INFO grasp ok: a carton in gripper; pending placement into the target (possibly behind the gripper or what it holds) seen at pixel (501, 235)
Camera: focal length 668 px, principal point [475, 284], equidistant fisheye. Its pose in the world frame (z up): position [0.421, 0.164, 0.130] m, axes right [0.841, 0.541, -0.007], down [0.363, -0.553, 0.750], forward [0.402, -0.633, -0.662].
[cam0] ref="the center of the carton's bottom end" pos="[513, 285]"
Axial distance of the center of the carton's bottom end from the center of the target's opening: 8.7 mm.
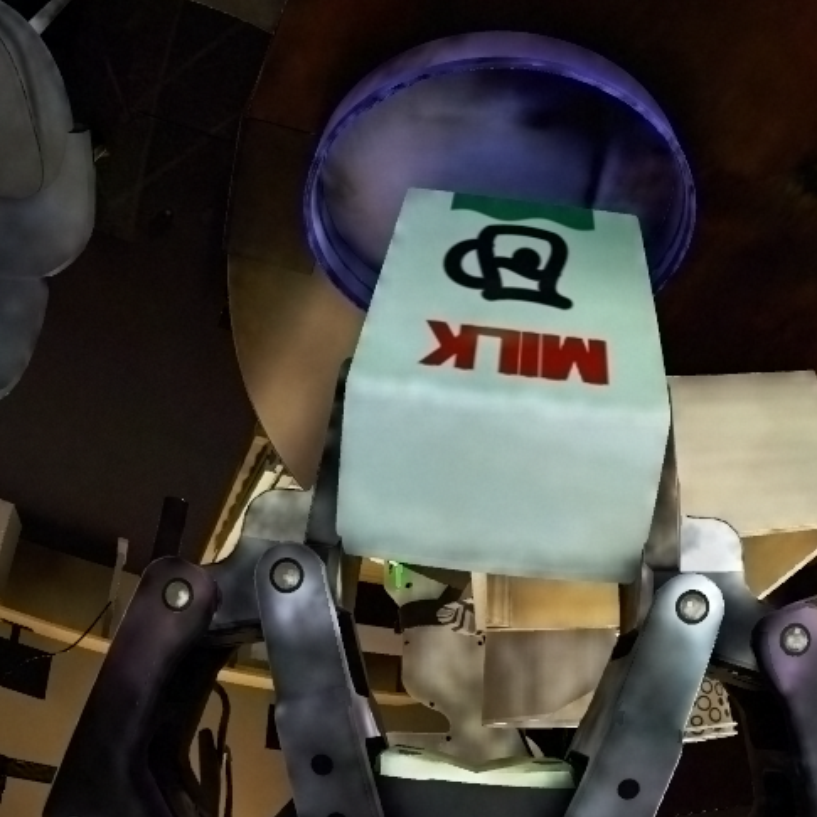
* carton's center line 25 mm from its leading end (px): [508, 362]
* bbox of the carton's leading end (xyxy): [405, 184, 643, 366]
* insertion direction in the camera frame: [0.01, -0.75, 0.66]
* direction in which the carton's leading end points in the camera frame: [0.08, -0.65, 0.75]
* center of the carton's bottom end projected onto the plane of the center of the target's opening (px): [512, 258]
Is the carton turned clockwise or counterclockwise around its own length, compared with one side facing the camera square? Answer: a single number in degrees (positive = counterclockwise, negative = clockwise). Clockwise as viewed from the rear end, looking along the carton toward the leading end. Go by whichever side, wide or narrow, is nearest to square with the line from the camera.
-5
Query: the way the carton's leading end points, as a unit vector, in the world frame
[0.13, -0.07, -0.99]
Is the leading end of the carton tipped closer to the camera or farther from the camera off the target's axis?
farther
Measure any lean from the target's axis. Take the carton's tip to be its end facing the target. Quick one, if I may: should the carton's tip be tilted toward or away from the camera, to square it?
Toward
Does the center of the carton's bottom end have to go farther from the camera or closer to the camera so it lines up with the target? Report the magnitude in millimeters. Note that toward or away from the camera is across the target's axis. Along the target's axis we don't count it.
8.0 mm closer
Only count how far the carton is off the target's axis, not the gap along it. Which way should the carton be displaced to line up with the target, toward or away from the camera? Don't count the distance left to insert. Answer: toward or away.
toward
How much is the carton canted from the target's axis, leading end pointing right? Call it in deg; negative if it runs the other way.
4
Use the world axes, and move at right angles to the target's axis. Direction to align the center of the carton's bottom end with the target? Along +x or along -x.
-x
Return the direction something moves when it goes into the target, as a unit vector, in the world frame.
[0.00, 0.00, -1.00]
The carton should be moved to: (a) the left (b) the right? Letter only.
a
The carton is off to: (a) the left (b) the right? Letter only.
b
